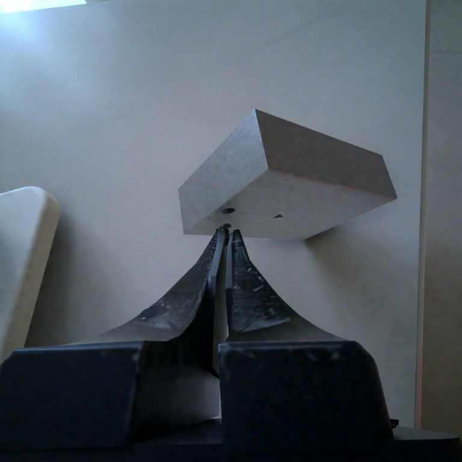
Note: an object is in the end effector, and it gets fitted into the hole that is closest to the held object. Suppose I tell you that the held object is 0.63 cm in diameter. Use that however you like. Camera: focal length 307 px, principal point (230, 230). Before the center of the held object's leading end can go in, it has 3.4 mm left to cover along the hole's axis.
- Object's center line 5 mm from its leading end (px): (226, 233)
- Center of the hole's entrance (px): (228, 211)
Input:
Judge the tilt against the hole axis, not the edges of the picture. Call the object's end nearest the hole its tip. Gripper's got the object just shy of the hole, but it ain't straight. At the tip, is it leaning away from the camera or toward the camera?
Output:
Toward
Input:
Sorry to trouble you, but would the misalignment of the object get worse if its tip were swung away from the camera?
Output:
No
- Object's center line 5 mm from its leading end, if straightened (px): (226, 233)
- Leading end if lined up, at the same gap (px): (229, 217)
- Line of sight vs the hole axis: 68°
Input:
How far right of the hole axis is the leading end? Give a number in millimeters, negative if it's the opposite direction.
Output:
-2.7
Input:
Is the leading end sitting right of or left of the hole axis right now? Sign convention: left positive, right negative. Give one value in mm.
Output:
+2.7
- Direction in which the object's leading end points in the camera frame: [-0.18, -0.98, 0.10]
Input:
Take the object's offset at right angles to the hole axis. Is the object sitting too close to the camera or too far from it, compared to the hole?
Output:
Too far
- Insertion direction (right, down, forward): [-0.16, -0.94, 0.31]
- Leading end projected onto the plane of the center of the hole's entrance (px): (223, 217)
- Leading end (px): (224, 224)
